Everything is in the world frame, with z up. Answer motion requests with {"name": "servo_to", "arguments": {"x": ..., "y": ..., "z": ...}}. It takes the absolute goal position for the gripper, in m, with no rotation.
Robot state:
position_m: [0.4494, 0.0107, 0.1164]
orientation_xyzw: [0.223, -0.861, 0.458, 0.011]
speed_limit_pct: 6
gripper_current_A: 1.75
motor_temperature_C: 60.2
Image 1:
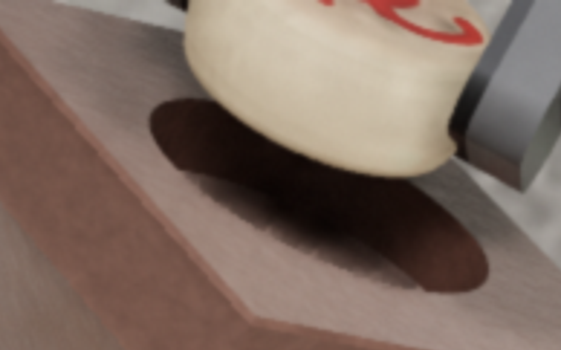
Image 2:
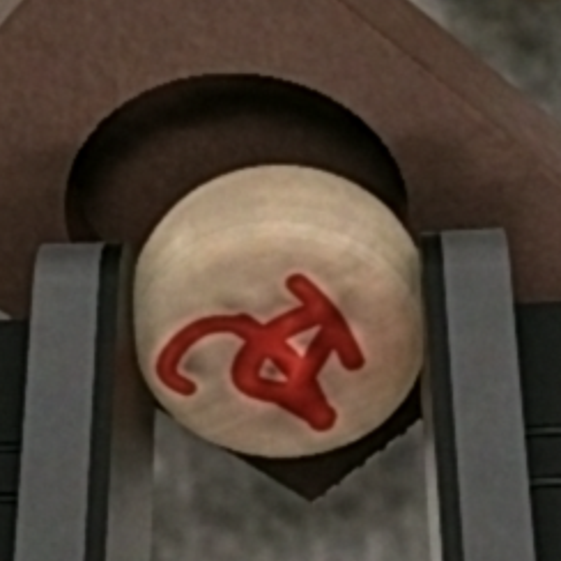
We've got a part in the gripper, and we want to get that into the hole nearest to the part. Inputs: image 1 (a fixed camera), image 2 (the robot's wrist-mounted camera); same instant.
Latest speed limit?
6%
